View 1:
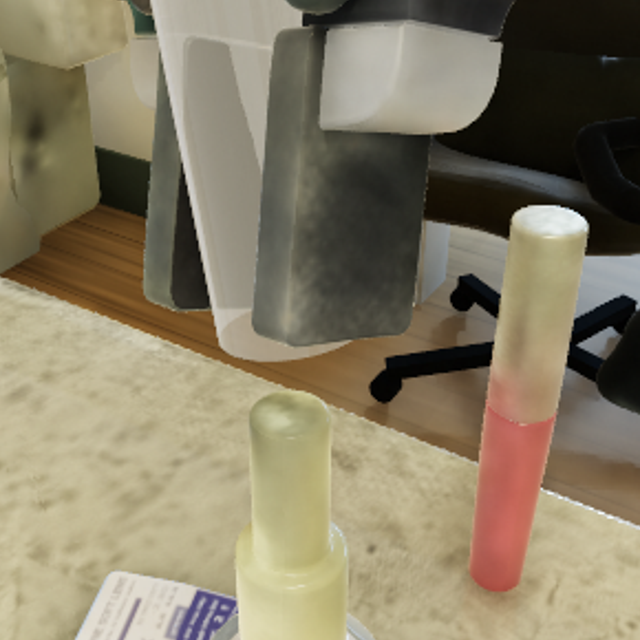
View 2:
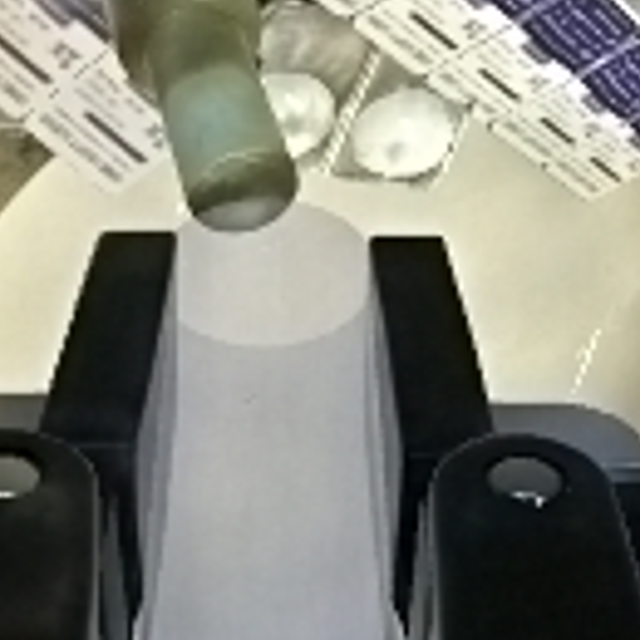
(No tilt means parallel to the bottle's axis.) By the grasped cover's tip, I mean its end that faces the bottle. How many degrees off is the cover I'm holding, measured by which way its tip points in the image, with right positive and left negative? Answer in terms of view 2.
13°

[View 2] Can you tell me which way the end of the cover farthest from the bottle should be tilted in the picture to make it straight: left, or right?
Right

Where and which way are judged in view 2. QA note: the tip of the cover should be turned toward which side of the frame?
Left

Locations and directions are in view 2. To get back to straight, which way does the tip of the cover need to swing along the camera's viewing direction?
Toward the camera

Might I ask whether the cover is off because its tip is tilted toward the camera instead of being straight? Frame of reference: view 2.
No

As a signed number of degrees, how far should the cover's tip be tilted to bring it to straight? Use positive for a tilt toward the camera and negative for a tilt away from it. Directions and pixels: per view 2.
+3°

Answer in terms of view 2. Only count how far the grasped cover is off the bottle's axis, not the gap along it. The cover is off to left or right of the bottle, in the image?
Left

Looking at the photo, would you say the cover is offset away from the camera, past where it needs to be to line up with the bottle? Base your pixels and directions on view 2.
No
